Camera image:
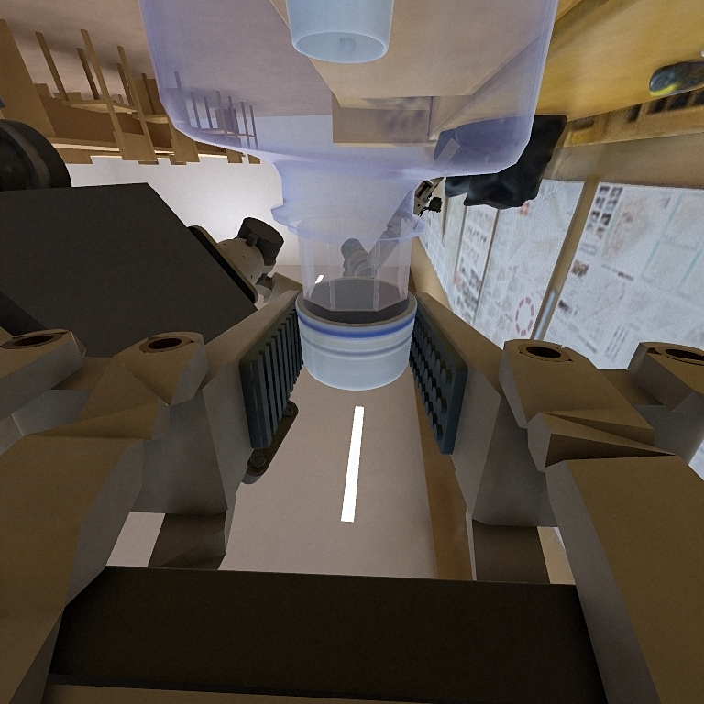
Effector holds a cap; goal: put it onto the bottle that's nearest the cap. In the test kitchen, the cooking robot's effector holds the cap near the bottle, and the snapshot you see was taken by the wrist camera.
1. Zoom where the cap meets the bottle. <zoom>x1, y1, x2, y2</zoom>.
<zoom>250, 250, 420, 420</zoom>
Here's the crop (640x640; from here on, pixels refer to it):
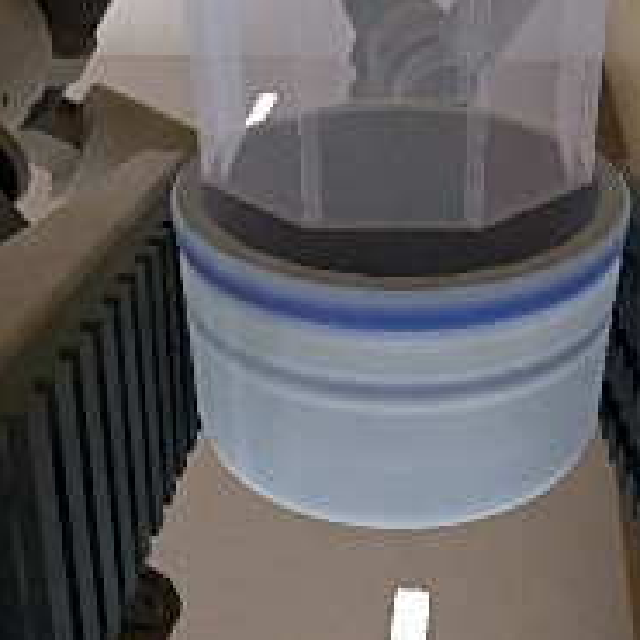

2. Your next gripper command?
Tilt the cap's back end 2 deg closer to the camera, pivoting on its leading end. Shift the cap 2 mm closer to the camera. Then slide it straight on.
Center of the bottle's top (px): [400, 154]
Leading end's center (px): [400, 180]
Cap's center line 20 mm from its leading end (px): [397, 400]
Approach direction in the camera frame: [-0.01, -0.85, -0.53]
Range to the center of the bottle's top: 8.2 cm
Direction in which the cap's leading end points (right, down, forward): [0.00, -0.83, -0.56]
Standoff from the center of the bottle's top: 3 mm
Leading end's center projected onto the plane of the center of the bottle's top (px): [400, 146]
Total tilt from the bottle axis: 3 deg
